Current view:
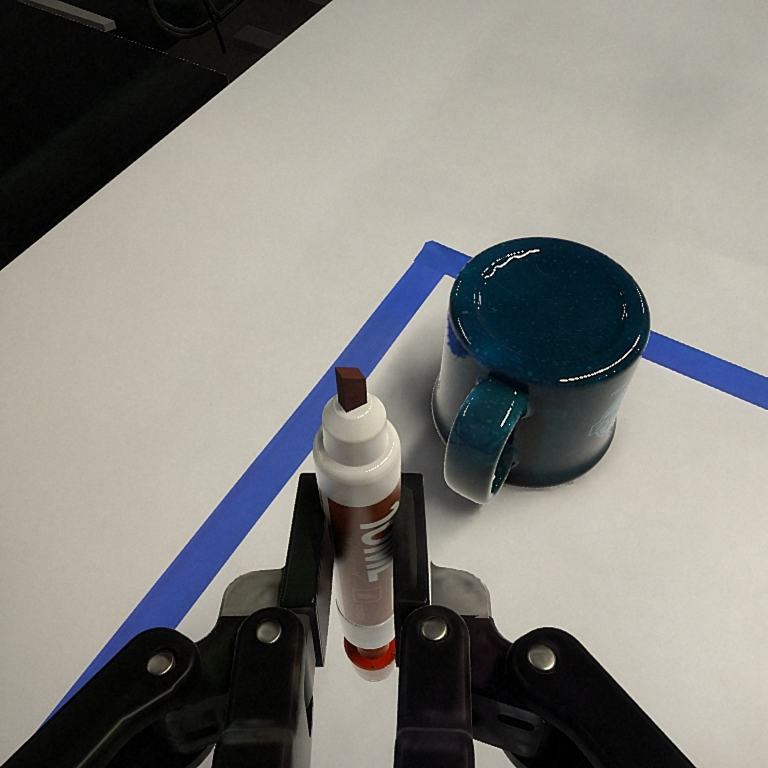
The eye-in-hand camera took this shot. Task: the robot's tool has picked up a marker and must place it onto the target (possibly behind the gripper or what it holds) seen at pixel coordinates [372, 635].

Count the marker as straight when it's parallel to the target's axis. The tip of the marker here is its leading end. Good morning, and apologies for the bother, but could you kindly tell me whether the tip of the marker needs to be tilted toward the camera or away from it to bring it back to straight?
Away
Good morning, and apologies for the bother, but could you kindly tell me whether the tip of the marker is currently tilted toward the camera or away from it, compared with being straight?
Toward
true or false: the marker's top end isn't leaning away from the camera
false
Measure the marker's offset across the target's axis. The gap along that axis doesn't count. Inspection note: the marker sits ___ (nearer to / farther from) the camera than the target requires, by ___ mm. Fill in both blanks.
Nearer to, 2.9 mm
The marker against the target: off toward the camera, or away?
toward the camera
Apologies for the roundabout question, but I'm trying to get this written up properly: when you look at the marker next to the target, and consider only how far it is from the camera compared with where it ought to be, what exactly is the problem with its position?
It's too close to the camera
